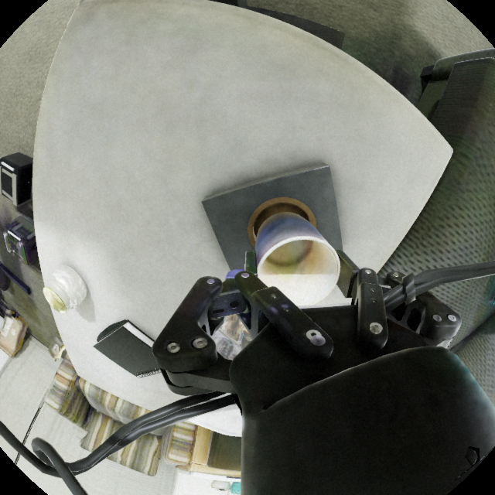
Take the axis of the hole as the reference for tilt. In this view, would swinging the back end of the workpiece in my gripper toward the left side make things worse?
No
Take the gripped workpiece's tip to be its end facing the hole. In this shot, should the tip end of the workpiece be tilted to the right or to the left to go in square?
It should be tilted to the right.
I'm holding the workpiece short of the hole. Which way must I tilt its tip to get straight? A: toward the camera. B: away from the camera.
A
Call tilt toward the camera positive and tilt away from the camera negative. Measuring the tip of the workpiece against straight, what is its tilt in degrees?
-1.5°
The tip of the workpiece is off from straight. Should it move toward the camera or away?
toward
